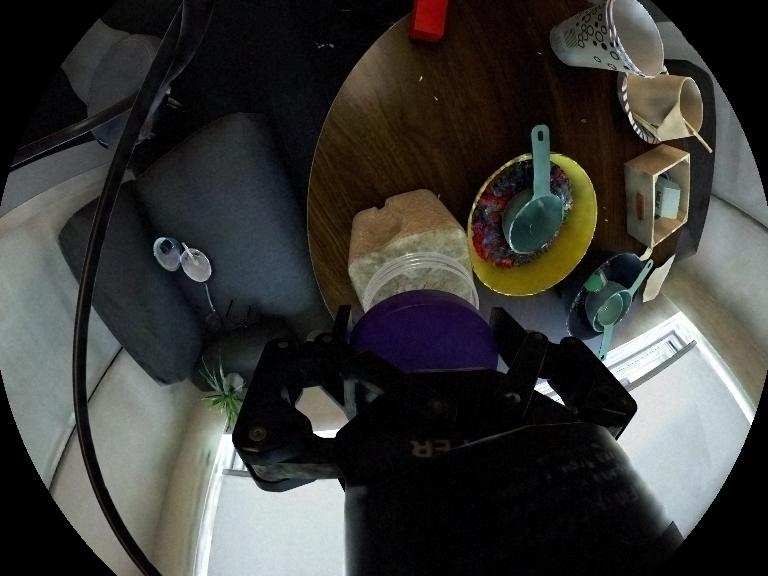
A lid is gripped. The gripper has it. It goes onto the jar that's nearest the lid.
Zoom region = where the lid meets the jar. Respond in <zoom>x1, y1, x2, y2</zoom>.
<zoom>290, 240, 530, 480</zoom>
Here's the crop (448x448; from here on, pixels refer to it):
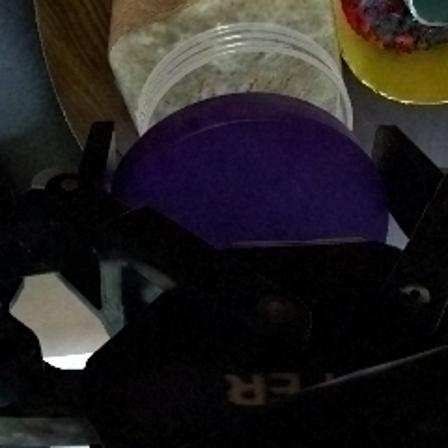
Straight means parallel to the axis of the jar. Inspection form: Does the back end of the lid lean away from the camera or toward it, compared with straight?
The back end leans 13.9° toward the camera.
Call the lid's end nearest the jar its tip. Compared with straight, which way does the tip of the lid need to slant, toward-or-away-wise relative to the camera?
Toward the camera
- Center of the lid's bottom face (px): (244, 224)
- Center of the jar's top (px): (250, 143)
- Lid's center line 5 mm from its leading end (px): (246, 233)
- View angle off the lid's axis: 37.4°
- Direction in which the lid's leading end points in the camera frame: [-0.03, -0.36, 0.93]
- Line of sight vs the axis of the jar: 42.5°
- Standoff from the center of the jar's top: 41.7 mm
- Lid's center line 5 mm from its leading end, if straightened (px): (246, 236)
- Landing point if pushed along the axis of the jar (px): (227, 144)
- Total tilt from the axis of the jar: 14.0°
